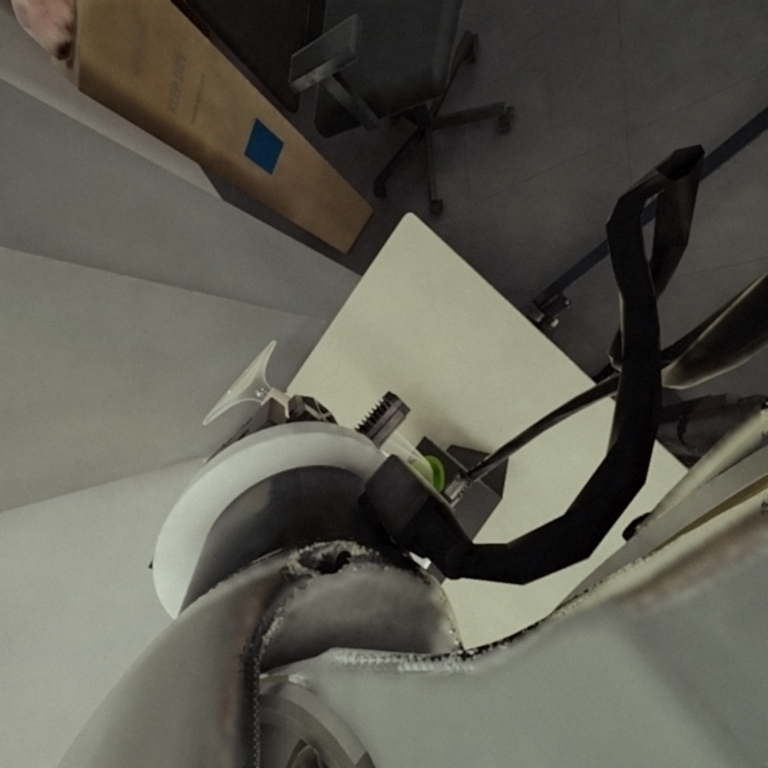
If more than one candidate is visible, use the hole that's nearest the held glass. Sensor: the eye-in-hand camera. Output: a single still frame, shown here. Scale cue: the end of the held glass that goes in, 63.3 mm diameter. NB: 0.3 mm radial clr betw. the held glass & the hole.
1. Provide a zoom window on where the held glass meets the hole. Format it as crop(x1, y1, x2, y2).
crop(170, 270, 520, 620)
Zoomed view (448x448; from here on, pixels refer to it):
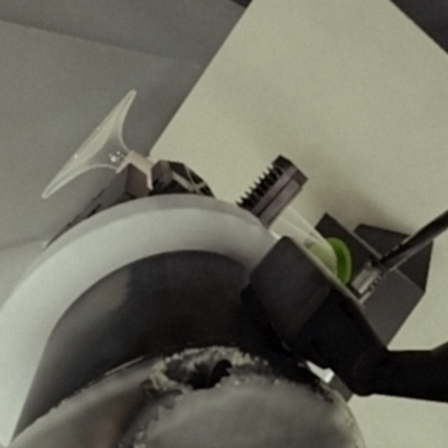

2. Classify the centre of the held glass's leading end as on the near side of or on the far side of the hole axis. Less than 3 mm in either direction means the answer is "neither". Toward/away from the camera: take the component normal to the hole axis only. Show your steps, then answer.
Leading end at (307, 274), hole at (316, 280)
Gap along the axis ≈ 9.1 mm
Pushed straight in, it lands at (315, 280)
Its miss has a component of 0.6 px to the far side
Scale that way ≈ 0.76 px/mm
Offset = 0.6 / 0.76 = 0.8 mm
Answer: neither

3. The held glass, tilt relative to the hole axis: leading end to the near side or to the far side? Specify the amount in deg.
10° to the far side
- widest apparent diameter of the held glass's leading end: 78 px
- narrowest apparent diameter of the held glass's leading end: 52 px
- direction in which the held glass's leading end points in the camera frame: [0.70, 0.58, 0.41]
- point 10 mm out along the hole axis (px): (306, 274)
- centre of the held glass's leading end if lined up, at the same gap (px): (307, 274)
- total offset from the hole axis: 0.7 mm
